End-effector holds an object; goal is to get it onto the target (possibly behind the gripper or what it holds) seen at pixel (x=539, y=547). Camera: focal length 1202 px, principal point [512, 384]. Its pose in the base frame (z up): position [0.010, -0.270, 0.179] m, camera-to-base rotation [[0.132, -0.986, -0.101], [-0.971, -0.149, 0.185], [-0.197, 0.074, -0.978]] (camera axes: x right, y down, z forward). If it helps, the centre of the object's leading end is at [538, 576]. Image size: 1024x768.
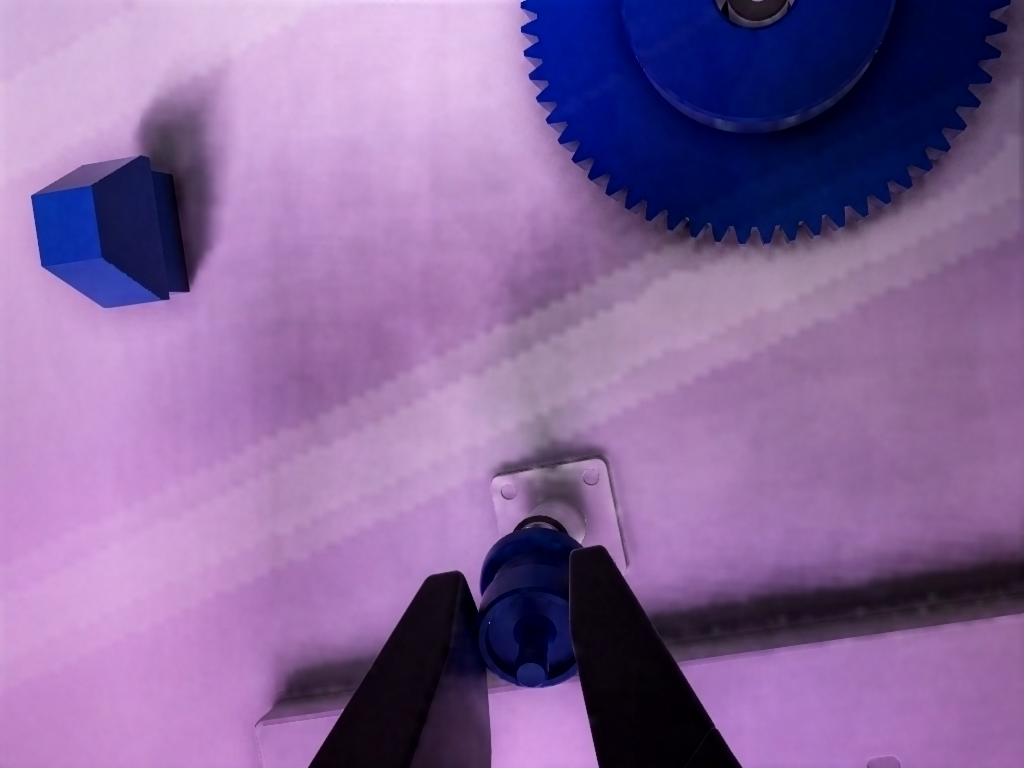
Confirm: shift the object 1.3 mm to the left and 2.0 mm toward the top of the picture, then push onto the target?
Not yet. Swing the object's rear end 8 deg to the left and 15 deg toward the top of the picture, pivoting on its leading end. Then make that move, and slide it straight on.
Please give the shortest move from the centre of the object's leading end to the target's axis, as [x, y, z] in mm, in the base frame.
[1.8, 1.5, 0.0]
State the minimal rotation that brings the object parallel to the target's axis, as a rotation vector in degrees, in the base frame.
[-10, 14, 0]
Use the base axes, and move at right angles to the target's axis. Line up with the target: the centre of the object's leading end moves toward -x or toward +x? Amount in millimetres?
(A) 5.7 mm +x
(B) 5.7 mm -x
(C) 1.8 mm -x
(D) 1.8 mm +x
D
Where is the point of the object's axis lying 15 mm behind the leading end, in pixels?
[534, 639]
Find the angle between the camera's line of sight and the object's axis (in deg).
29
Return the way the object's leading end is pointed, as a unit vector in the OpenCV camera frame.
[0.06, -0.34, 0.94]
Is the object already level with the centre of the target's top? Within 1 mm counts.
No
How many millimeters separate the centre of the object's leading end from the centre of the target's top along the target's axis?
8.1 mm
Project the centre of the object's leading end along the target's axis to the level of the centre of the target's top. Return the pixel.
[549, 562]
